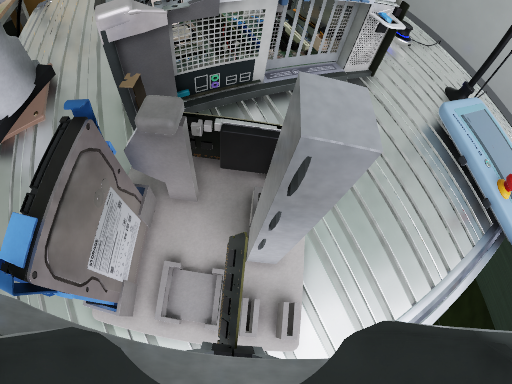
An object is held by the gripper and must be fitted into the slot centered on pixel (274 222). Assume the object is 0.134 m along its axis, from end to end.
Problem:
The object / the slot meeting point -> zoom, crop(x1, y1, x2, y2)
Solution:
crop(80, 120, 330, 370)
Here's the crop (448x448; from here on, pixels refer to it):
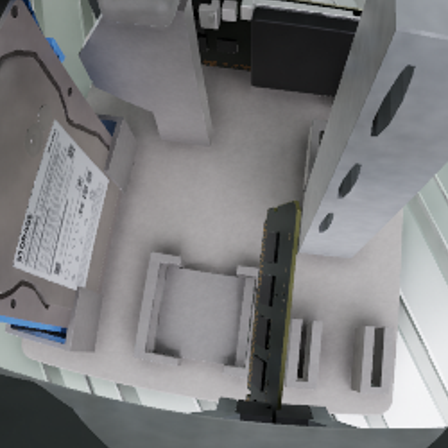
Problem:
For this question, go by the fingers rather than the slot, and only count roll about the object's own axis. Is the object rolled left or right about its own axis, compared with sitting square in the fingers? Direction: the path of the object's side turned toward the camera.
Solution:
right
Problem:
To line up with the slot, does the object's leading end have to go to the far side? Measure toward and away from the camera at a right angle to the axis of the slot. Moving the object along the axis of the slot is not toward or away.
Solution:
yes
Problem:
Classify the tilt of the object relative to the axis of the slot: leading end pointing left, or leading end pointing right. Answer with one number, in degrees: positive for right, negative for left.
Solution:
0
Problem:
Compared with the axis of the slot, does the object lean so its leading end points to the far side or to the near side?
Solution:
near side
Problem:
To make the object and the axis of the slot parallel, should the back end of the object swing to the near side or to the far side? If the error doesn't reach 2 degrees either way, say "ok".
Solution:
near side
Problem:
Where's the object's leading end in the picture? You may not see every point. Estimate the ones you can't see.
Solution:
(282, 205)
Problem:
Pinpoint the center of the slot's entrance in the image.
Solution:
(348, 182)
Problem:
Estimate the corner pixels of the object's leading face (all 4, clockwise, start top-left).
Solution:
(267, 208), (296, 199), (300, 200), (270, 209)
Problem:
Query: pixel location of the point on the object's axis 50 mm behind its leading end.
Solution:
(265, 368)
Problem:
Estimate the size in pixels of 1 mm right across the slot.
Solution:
3.1
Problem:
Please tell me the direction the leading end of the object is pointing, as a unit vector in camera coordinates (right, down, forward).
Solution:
[0.10, -0.95, 0.30]
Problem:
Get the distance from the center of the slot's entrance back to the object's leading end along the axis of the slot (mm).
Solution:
11.3 mm
